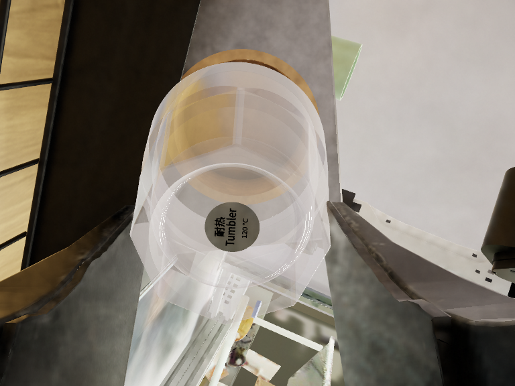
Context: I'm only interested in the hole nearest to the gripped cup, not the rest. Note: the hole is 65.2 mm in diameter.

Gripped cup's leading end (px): x=237, y=151
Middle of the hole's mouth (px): x=242, y=129
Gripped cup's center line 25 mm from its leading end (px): x=235, y=174
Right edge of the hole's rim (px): x=310, y=129
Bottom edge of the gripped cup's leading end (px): x=238, y=231
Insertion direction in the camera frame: [-0.01, -0.24, 0.97]
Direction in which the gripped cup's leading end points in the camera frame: [-0.02, -0.36, 0.93]

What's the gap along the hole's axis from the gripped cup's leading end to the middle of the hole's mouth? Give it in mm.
Hard to tell when looking along the axis: about 39 to 66 mm. A side view would settle it.
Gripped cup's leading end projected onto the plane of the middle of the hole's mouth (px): x=240, y=130

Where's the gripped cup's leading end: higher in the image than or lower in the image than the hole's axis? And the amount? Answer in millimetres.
Lower, 0.5 mm

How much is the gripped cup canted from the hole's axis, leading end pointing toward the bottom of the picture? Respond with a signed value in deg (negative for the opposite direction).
-7

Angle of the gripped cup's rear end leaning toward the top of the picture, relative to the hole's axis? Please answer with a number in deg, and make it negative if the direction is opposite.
-7
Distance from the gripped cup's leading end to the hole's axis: 0.9 mm
